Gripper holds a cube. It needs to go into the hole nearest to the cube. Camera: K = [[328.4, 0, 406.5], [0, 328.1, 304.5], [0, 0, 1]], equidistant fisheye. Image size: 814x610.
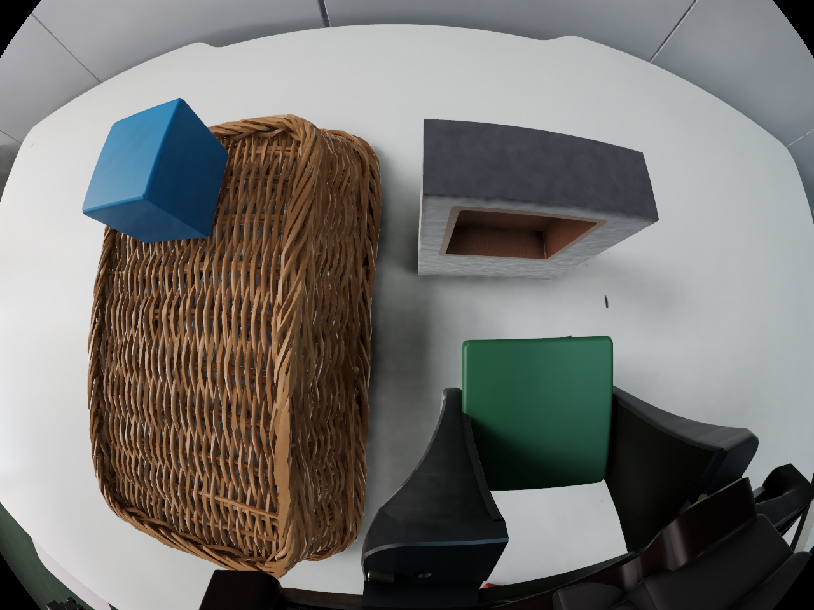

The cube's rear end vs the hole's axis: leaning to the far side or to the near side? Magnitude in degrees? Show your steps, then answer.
If it were straight, the cube would be seen about 88° from end-on
It's seen about 89° from end-on
Its rear end leans 89 - 88 = 1° to the far side, so its leading end points to the near side
Answer: Far side, 1°
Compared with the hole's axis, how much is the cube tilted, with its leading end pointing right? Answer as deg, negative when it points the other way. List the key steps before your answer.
Leading end at x=527, y=339
30 mm back along its center line: x=526, y=418
If it were straight, that would be at x=524, y=418
The difference has a component of 2.1 px right
At about 2.58 px/mm, that's 2.1 / 2.58 = 0.8 mm
Its rear end leans asin(0.8 / 30) = 2° that way, so its leading end points left
Answer: -2
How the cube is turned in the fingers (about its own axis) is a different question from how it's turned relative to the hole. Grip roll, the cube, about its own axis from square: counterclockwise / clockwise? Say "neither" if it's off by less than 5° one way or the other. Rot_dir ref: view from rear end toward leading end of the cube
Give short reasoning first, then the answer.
Across its leading end, its midline runs from x=462, y=341 to x=587, y=337
Square in the fingers, that would run from x=463, y=341 to x=582, y=338
So it's rolled about 10° counterclockwise
Answer: Counterclockwise
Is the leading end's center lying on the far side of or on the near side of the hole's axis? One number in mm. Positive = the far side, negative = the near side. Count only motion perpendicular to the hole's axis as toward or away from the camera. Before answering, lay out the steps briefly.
Leading end at x=527, y=339, hole at x=513, y=239
Gap along the axis ≈ 41.4 mm
Pushed straight in, it lands at x=524, y=234
Its miss has a component of 4.3 px to the near side
Scale that way ≈ 0.8 px/mm
Offset = 4.3 / 0.8 = 5.4 mm
Answer: -5.4
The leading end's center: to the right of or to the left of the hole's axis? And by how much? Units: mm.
Right, 4.7 mm
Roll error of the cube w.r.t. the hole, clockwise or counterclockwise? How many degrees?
Counterclockwise, 9°
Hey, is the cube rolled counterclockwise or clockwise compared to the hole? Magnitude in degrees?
Counterclockwise, 9°
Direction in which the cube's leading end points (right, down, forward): [0.00, -0.99, 0.13]
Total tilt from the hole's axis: 2°
